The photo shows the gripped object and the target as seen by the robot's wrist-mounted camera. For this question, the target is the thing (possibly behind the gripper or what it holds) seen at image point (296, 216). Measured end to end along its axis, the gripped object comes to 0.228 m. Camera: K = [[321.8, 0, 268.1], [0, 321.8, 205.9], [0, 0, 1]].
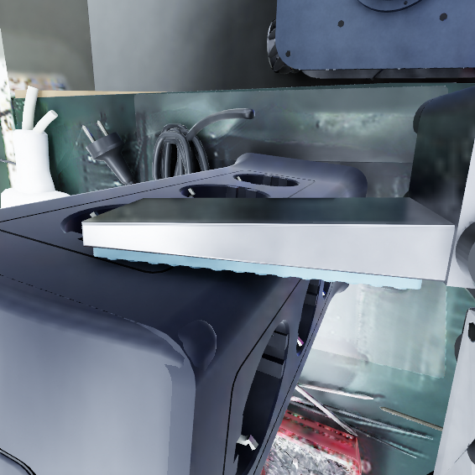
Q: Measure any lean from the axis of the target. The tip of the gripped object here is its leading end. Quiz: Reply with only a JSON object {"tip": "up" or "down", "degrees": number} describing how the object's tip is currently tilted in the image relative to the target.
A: {"tip": "down", "degrees": 3}

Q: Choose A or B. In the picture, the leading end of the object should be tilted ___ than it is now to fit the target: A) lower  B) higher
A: B

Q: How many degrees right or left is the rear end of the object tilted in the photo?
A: 4° right.
